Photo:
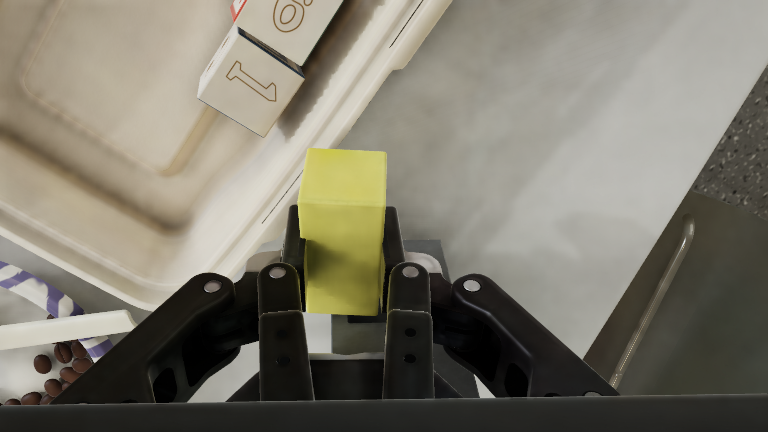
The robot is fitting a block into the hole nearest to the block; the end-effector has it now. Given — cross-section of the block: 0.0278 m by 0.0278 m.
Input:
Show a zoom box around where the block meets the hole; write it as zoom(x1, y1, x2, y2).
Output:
zoom(190, 110, 450, 370)
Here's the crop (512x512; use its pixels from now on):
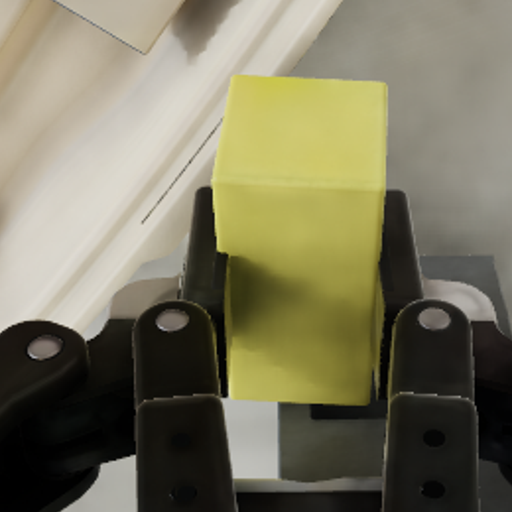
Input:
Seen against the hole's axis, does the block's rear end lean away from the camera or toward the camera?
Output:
Toward
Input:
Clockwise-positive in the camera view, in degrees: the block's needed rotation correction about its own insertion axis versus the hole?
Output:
-5.4°
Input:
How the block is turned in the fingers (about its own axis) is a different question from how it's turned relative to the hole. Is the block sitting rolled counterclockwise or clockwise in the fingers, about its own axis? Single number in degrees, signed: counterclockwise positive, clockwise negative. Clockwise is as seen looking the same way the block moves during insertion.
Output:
-4.8
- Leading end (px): (304, 349)
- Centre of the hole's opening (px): (378, 364)
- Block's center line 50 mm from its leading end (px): (304, 171)
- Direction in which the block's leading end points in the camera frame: [-0.05, 0.71, 0.70]
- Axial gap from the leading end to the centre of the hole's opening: 2 mm
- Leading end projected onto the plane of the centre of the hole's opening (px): (304, 357)
